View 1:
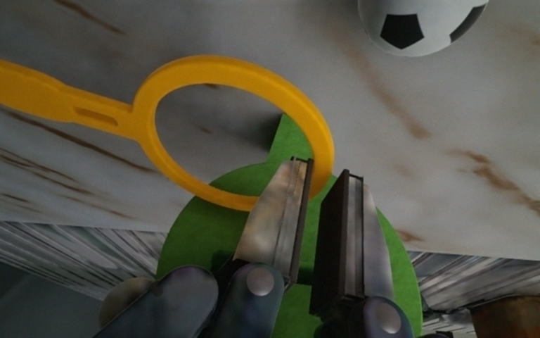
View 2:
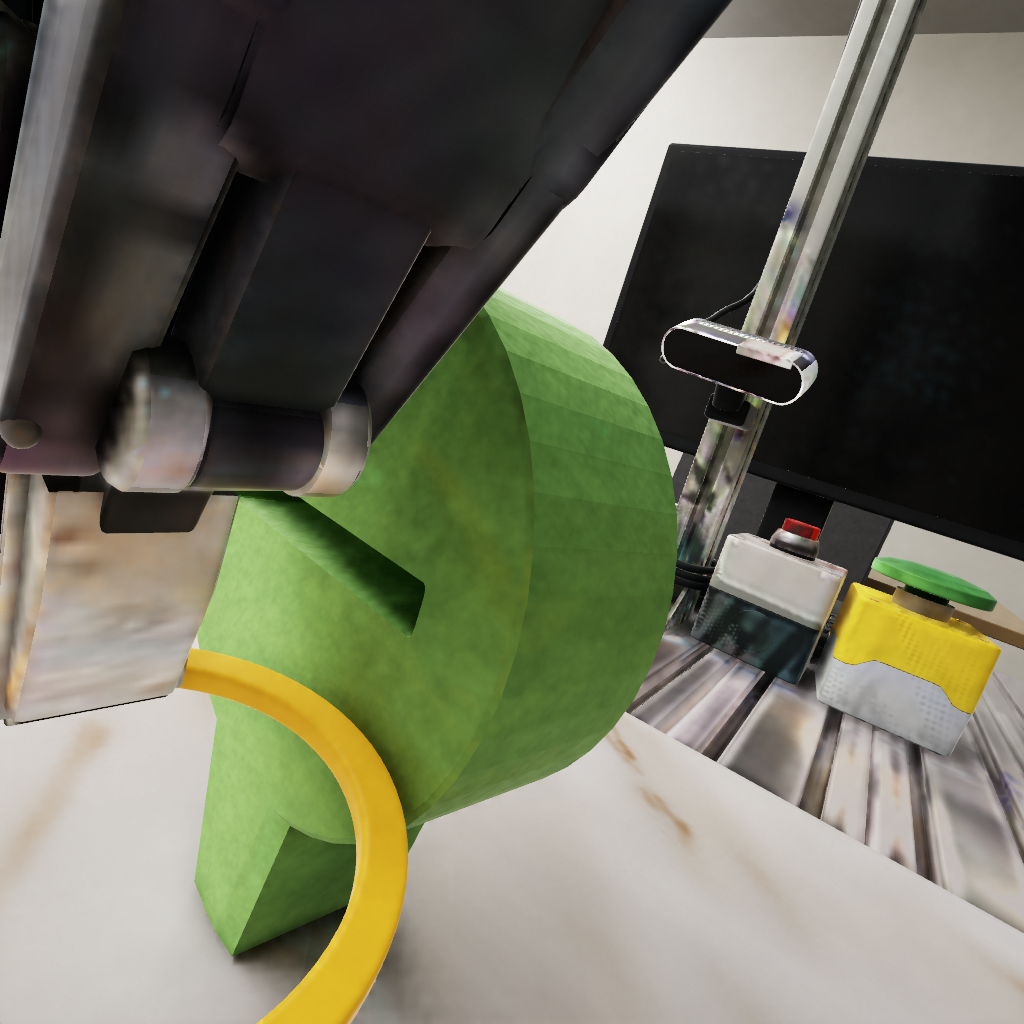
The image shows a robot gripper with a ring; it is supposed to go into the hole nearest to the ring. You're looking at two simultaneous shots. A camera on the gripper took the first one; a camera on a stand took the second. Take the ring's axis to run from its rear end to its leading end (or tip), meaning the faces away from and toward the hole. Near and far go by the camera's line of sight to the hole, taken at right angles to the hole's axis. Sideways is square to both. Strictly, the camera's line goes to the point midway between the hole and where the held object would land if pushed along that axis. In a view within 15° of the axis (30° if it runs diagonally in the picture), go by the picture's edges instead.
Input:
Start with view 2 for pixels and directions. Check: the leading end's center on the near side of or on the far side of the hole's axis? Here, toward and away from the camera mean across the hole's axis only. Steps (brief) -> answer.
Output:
View 2: leading end at (369, 753), hole at (310, 531)
View 1: leading end at (224, 202), hole at (297, 272)
Let g be the gap along the axis, d the offset away from view 2's camera, and s the offset downward in view 2
s ≈ 34.4 mm
In view 2 it looks -10.5 mm out along the axis: 0.86 g + 0.5 d - 0.09 s = -10.5
In view 1 it looks -5.3 mm out along the axis: 0.37 g + 0.89 d + 0.25 s = -5.3
Solving: g = 0.6 mm, d = -15.9 mm
Answer: near side

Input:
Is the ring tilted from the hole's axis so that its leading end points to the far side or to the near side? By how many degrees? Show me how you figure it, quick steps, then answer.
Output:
Leading end at (369, 753)
30 mm back along its center line: (134, 826)
If it were straight, that would be at (136, 811)
The difference has a component of 2.3 px to the far side
At about 3.57 px/mm, that's 2.3 / 3.57 = 0.6 mm
Its rear end leans asin(0.6 / 30) = 1° that way, so its leading end points to the near side
Answer: 1 degree to the near side

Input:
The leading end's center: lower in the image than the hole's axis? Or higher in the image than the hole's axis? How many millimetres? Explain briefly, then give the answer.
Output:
Leading end at (369, 753), hole at (310, 531)
Gap along the axis ≈ 0.5 mm
Pushed straight in, it lands at (372, 753)
Its miss has a component of 224.6 px toward the bottom of the picture
Scale that way ≈ 6.52 px/mm
Offset = 224.6 / 6.52 = 34.4 mm
Answer: 34.4 mm lower

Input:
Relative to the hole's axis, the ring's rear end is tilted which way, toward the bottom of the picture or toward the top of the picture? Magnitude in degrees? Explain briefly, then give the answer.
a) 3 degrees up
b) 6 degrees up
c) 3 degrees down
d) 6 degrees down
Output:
Leading end at (369, 753)
30 mm back along its center line: (134, 826)
If it were straight, that would be at (136, 811)
The difference has a component of 16.3 px toward the bottom of the picture
At about 9.93 px/mm, that's 16.3 / 9.93 = 1.6 mm
Its rear end leans asin(1.6 / 30) = 3° that way, so its leading end points toward the top of the picture
Answer: c

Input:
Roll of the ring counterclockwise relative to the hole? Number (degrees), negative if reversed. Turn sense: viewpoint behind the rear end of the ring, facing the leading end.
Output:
-8

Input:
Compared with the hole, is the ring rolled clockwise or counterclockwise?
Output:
clockwise

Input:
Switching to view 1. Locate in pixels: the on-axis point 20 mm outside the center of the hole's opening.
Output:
(316, 255)

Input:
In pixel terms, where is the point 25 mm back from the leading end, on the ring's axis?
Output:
(230, 164)

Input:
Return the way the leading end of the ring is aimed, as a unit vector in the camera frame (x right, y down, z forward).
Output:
[-0.20, 0.59, 0.78]

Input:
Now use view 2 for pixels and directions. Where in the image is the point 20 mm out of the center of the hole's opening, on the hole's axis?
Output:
(185, 523)

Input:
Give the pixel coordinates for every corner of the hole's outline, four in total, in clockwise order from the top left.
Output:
(240, 456), (427, 585), (411, 639), (231, 494)

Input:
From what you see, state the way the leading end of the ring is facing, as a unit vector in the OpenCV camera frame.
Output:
[0.68, 0.02, 0.73]

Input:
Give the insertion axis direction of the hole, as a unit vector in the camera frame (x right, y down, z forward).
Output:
[0.67, 0.08, 0.74]

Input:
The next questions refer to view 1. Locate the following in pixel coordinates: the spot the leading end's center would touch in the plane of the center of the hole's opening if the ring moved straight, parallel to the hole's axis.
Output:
(224, 203)
